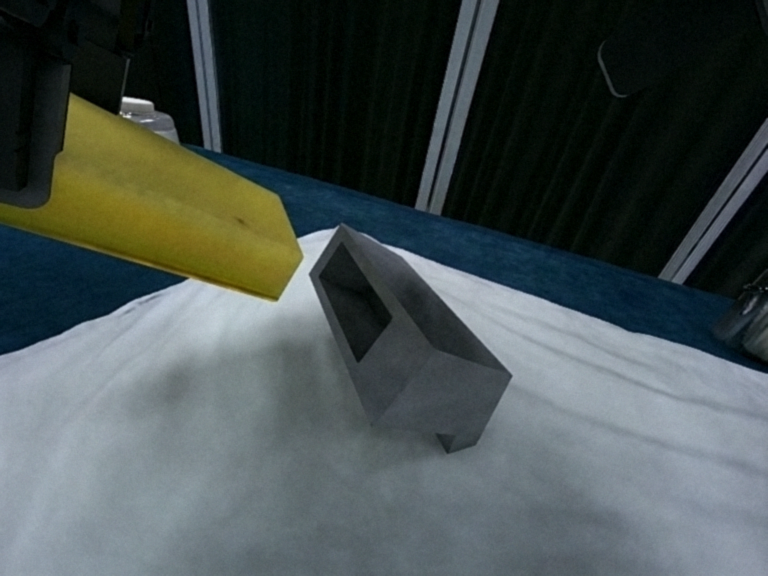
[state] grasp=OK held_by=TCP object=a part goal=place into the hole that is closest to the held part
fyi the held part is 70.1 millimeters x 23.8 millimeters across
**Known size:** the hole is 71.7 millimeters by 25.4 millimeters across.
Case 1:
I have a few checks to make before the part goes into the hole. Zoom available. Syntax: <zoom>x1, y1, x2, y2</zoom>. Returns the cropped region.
<zoom>0, 50, 430, 480</zoom>
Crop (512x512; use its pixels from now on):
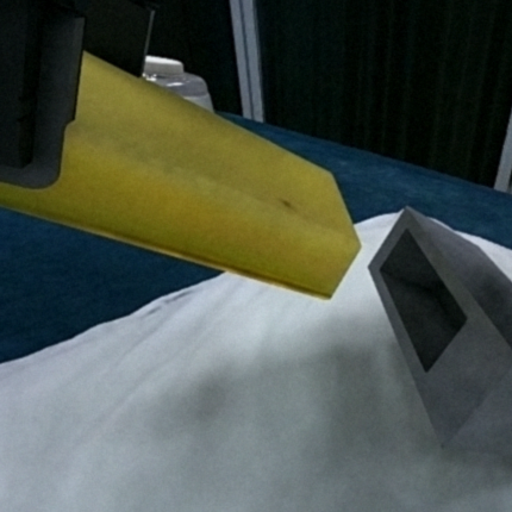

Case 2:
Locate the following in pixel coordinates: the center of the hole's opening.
(414, 289)

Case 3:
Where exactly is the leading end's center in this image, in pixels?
(331, 228)

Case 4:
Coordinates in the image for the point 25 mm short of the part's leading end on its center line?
(266, 201)

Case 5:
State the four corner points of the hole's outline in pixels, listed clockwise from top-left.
(406, 227), (468, 319), (425, 374), (378, 269)

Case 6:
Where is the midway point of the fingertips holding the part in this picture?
(52, 123)

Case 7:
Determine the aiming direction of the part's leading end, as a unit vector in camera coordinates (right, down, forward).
[0.73, 0.30, 0.61]

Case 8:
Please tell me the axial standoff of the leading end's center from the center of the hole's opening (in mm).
33.9

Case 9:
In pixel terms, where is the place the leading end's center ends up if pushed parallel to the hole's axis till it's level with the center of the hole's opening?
(400, 259)

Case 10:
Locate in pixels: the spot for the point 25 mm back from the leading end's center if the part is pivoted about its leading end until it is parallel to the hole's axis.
(267, 199)

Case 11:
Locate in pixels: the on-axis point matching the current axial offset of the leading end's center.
(339, 259)

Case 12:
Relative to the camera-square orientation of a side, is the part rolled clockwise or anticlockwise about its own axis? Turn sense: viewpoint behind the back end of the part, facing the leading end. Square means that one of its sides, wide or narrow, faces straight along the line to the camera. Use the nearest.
Clockwise

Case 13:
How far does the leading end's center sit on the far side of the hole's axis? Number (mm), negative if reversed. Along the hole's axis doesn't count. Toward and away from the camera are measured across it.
21.4

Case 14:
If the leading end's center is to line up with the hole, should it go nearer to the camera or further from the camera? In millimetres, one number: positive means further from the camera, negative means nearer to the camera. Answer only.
-21.4

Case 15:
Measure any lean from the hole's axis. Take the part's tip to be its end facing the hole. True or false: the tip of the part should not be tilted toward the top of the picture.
True

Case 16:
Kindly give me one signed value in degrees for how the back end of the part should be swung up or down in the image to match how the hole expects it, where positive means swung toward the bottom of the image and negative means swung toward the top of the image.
-2°

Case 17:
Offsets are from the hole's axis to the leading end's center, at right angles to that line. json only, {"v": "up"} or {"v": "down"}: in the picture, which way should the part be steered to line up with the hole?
{"v": "down"}

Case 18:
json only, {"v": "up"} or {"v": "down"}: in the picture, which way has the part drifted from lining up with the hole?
{"v": "up"}
